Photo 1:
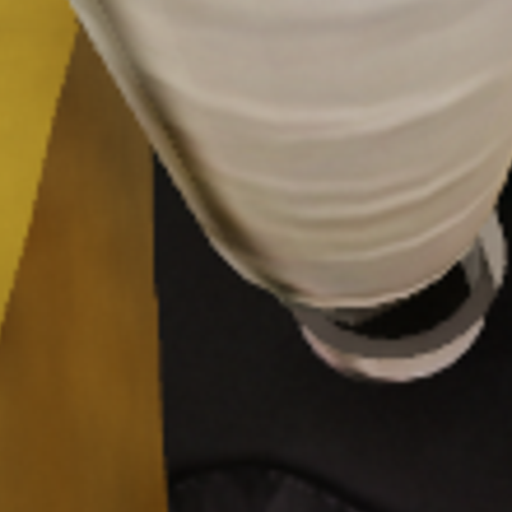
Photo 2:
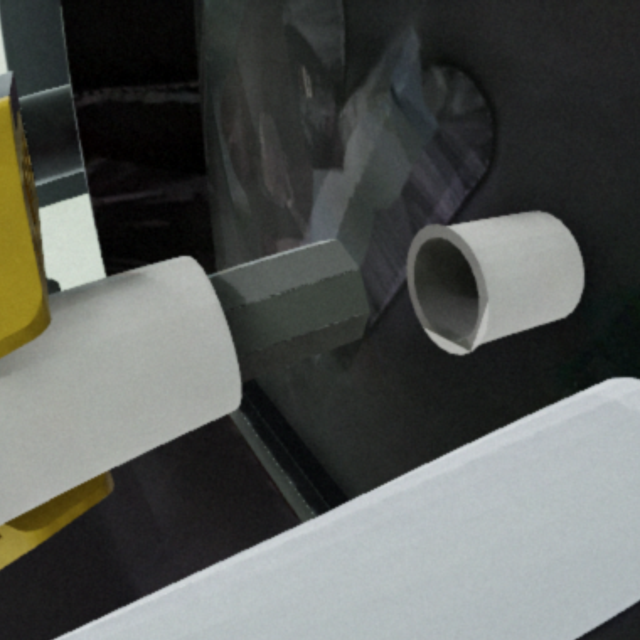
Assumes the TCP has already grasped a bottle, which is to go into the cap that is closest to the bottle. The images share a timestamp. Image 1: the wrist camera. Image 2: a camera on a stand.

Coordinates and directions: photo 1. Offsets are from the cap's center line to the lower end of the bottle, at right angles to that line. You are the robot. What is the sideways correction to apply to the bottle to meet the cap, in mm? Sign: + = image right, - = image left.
+4 mm

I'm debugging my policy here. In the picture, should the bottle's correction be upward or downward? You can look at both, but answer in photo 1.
Upward

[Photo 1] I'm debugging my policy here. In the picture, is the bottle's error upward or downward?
Downward

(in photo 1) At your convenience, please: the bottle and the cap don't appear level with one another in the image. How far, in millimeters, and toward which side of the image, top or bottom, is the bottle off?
Toward the bottom, 3 mm
